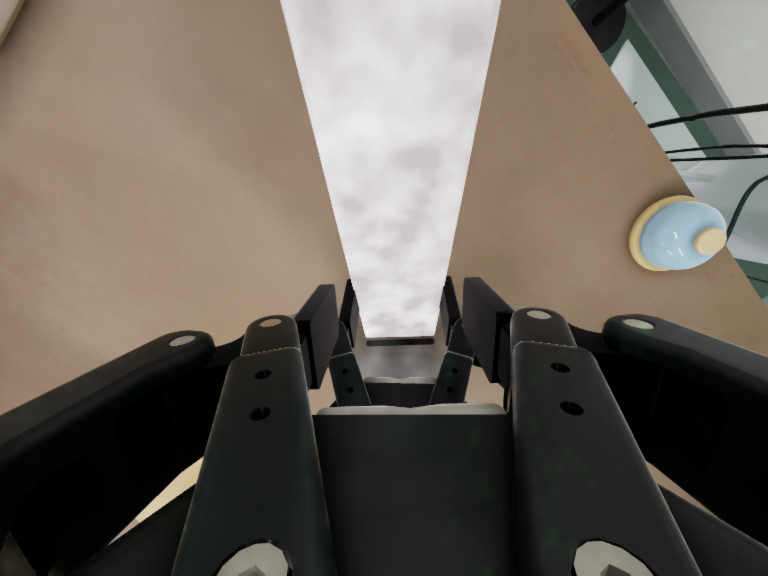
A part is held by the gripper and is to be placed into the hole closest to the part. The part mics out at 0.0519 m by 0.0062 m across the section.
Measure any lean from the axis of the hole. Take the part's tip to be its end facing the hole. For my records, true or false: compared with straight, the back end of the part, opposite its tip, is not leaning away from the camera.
True
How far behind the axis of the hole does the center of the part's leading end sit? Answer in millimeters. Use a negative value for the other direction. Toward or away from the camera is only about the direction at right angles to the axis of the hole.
0
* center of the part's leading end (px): (399, 333)
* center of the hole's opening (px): (400, 342)
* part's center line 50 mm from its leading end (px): (398, 299)
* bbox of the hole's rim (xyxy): [365, 338, 435, 346]
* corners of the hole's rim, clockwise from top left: (366, 340), (434, 338), (435, 344), (365, 346)
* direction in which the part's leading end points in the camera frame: [0.05, 0.55, 0.83]
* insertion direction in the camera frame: [0.05, 0.84, 0.54]
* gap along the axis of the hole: 8 mm
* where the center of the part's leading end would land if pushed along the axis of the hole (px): (400, 342)
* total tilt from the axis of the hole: 24°
